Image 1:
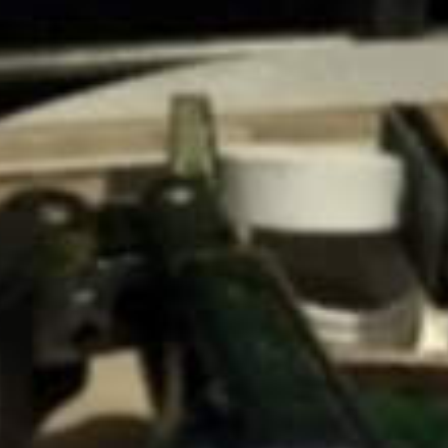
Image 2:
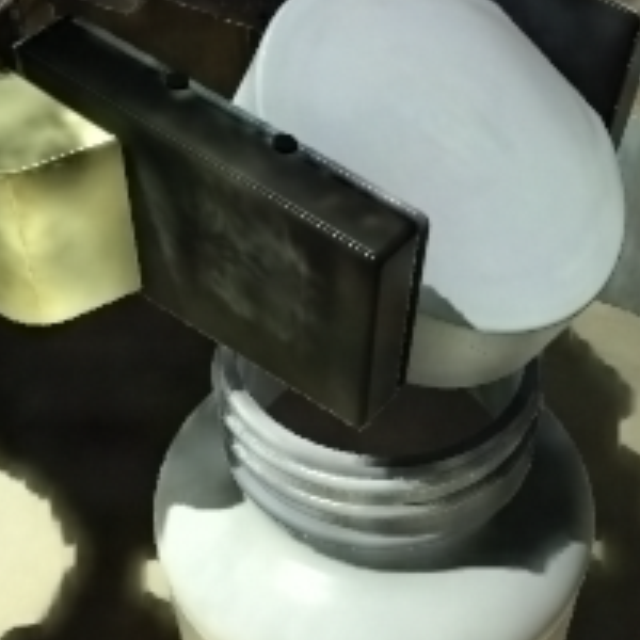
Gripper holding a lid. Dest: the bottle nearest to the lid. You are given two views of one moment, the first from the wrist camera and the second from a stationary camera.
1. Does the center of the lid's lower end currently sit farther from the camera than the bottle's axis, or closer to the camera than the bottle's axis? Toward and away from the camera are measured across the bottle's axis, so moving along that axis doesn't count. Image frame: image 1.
Closer

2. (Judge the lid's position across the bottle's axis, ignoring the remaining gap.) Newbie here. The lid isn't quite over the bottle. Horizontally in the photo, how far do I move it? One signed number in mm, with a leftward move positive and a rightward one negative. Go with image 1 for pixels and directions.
-7.2 mm

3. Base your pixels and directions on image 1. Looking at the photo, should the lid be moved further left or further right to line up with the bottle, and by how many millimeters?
Further right, 7.2 mm

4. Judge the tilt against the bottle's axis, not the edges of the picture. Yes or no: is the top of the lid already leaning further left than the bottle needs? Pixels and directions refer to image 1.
yes

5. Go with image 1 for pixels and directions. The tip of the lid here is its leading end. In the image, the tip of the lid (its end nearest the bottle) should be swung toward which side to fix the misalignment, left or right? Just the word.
left

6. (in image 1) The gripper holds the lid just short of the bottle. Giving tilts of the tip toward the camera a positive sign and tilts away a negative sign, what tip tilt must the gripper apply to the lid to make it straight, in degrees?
-27°

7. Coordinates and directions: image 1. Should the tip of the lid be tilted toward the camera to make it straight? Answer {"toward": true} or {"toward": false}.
{"toward": false}
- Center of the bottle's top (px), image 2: (384, 347)
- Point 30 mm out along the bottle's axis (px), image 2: (391, 87)
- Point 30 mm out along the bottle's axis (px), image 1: (346, 120)
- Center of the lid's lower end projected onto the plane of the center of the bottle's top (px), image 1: (295, 262)
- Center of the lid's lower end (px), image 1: (299, 214)
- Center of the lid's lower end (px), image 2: (407, 212)
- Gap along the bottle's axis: 11.2 mm
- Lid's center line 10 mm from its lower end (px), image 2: (450, 154)
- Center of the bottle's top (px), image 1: (333, 253)
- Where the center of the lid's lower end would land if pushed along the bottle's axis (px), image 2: (403, 295)
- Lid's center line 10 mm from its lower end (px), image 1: (298, 160)

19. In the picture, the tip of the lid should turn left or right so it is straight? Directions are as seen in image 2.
right

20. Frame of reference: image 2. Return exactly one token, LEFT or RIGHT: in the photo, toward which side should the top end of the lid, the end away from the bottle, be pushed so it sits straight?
LEFT
